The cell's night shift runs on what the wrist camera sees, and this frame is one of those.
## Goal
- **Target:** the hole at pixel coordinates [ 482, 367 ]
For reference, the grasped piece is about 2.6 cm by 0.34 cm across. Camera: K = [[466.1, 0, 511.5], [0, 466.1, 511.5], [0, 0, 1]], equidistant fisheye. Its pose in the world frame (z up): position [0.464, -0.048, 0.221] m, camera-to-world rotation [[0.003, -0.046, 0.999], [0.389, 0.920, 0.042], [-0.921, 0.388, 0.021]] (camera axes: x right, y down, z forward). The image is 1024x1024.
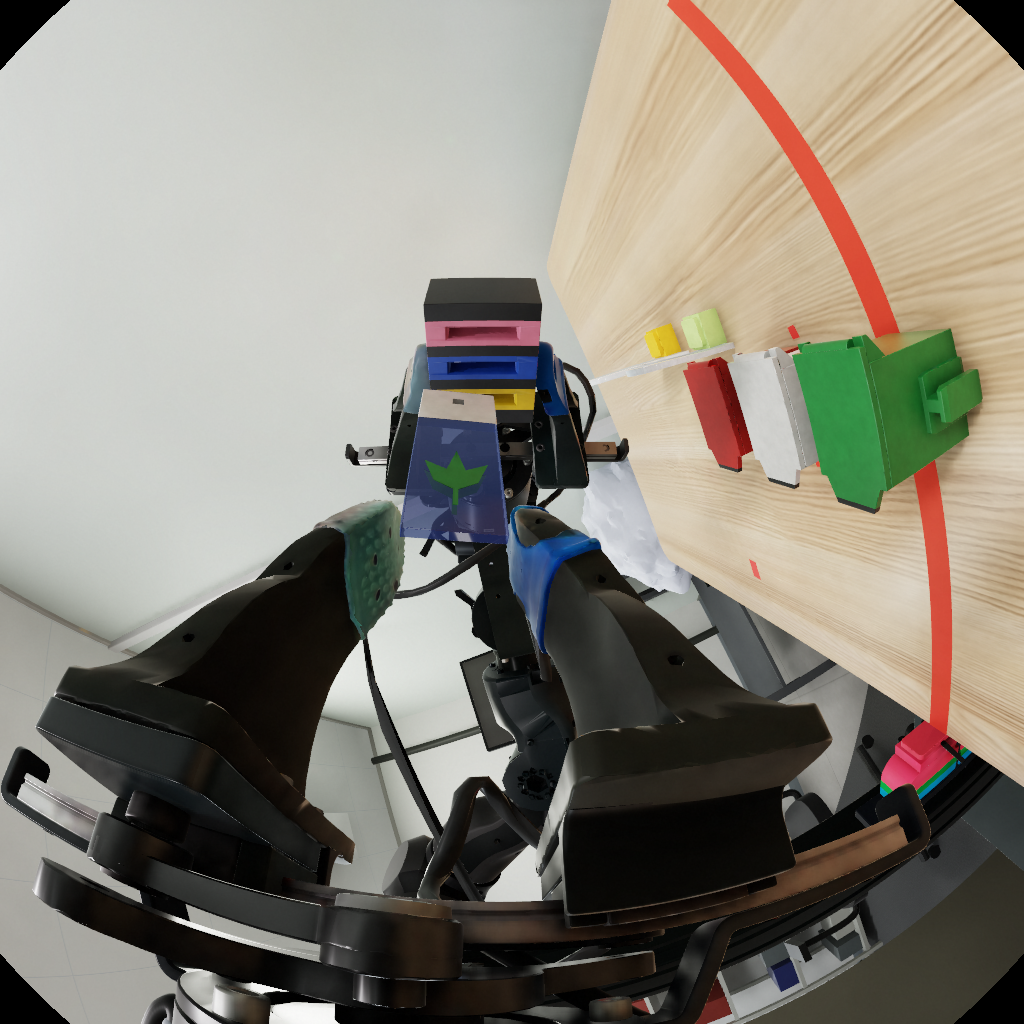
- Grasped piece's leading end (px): (458, 395)
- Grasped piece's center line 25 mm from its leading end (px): (456, 429)
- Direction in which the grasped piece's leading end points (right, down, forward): [-0.08, -0.64, 0.77]
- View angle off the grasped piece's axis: 25.3 degrees
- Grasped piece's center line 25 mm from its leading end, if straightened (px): (454, 440)
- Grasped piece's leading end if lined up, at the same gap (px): (482, 397)
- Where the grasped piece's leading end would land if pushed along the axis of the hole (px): (460, 366)
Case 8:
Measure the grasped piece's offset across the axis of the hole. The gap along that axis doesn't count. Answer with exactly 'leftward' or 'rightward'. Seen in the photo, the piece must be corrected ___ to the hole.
rightward
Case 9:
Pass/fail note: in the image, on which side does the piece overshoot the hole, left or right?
Left
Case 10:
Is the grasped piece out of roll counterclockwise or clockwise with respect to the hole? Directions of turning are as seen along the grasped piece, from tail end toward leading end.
Clockwise
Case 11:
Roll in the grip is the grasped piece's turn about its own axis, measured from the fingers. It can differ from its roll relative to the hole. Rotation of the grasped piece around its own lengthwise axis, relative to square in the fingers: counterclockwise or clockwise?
Clockwise
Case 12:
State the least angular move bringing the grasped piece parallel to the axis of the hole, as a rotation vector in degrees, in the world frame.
[2, 5, -9]
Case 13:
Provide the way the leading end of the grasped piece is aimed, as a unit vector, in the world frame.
[0.80, -0.59, -0.16]
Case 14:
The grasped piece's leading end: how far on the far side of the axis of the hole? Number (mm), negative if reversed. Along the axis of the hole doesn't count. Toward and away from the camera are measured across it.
0
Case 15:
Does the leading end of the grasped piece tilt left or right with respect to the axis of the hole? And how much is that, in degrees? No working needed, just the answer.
1.4 degrees left
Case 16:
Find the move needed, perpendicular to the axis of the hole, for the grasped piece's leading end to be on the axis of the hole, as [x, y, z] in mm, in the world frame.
[1.0, 3.8, -8.0]
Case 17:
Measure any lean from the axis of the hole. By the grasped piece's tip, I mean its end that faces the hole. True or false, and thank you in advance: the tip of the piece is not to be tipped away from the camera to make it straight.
True
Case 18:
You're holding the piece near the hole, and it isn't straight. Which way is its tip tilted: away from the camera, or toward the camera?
away
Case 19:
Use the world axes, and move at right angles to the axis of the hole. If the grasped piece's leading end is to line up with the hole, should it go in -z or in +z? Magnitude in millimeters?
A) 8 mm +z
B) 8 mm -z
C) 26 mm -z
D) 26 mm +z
B
